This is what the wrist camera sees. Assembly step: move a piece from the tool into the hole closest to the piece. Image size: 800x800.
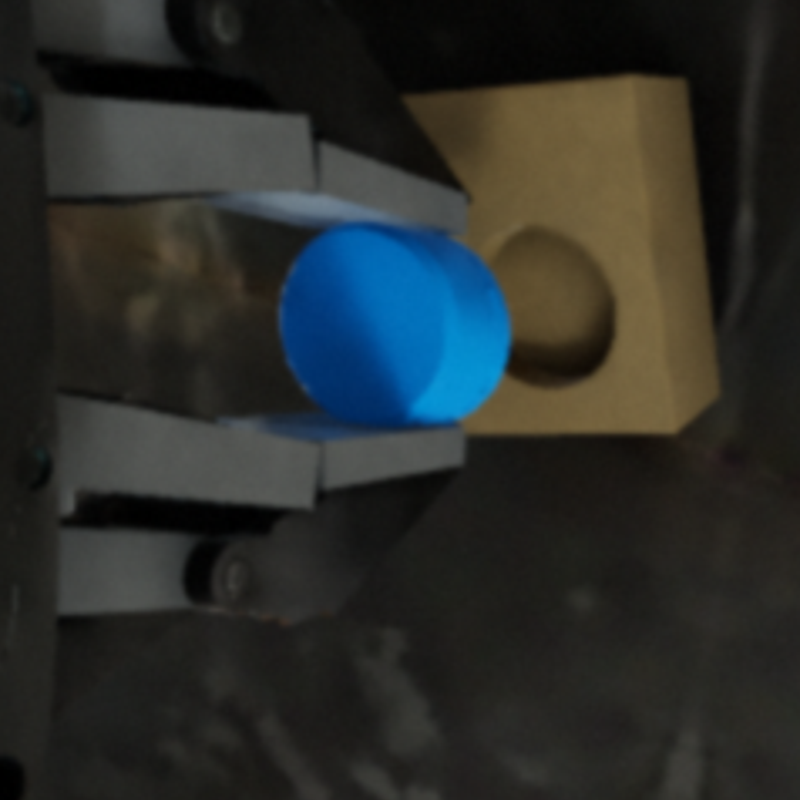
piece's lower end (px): (425, 329)
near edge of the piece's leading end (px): (506, 300)
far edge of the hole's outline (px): (473, 333)
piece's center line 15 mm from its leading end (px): (363, 326)
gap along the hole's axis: 38.3 mm
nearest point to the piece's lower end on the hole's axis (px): (429, 352)
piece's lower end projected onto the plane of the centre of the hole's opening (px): (537, 290)
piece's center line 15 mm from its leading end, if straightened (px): (367, 350)
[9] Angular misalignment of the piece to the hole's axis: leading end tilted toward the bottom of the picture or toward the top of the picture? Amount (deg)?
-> down, 12.2 degrees
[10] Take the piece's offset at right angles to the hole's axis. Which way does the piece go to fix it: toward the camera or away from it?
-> Away from the camera, 1.2 mm.
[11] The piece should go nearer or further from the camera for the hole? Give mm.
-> Further, 1.2 mm.
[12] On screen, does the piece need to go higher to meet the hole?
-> No
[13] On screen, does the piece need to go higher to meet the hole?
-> No
